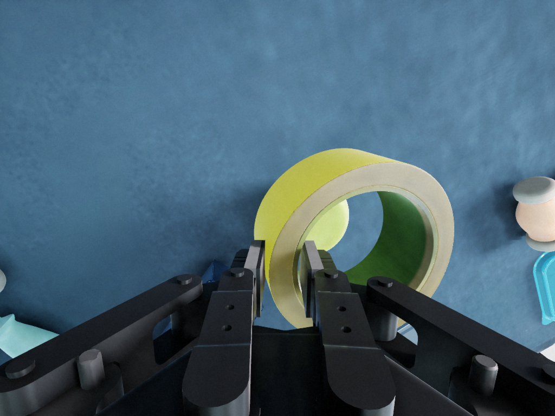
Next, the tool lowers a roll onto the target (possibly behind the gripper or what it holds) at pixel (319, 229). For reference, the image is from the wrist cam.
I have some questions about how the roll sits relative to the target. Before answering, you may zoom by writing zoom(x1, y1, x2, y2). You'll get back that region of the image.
zoom(220, 140, 430, 350)
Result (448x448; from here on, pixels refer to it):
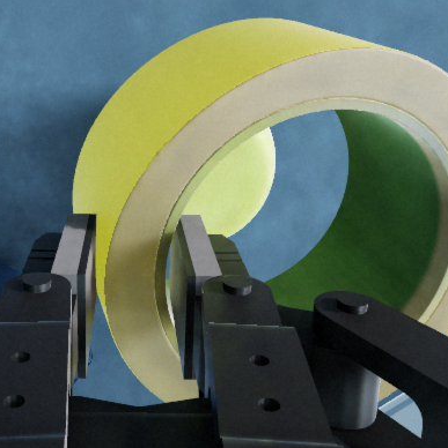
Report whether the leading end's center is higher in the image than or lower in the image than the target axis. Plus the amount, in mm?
higher, 6 mm
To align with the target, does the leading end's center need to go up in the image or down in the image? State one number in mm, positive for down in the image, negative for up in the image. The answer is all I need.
6
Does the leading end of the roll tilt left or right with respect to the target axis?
left
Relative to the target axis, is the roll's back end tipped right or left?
right
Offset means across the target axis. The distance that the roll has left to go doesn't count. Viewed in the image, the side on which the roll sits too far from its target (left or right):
Right
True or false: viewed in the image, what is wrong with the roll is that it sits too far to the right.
True
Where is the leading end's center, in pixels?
(238, 183)
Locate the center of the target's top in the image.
(211, 191)
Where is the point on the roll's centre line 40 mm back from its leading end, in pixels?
(299, 241)
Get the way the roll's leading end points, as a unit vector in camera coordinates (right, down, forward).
[-0.22, -0.31, 0.92]
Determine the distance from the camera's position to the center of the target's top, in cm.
21.1 cm
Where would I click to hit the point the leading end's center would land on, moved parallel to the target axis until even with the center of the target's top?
(228, 173)
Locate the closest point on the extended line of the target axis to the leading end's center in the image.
(220, 203)
